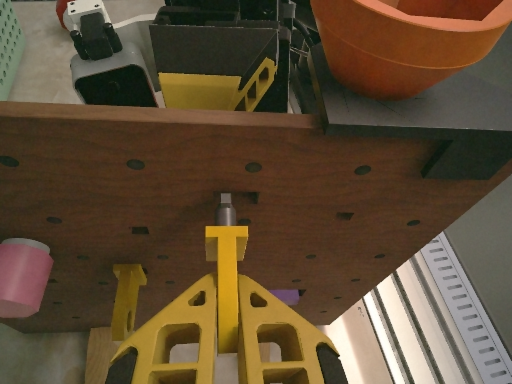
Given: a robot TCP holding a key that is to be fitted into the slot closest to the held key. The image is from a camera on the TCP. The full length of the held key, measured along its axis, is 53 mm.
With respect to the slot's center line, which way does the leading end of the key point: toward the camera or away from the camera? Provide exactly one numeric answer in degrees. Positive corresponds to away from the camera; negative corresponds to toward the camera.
-3

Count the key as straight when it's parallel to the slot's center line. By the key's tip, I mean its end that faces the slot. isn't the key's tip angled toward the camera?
yes

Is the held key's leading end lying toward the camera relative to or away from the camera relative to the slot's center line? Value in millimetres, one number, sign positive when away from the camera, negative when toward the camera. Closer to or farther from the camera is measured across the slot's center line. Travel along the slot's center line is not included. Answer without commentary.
-3.4

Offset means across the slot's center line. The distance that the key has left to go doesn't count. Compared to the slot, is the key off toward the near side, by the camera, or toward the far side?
Toward the near side, 3.4 mm.
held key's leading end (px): (225, 203)
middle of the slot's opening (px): (235, 197)
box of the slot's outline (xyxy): [213, 191, 259, 203]
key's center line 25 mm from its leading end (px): (226, 267)
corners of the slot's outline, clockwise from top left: (213, 191), (259, 191), (257, 203), (213, 203)
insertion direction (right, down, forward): [-0.05, -0.84, 0.54]
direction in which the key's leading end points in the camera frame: [-0.06, -0.87, 0.49]
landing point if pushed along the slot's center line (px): (225, 193)
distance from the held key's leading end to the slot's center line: 5.4 mm
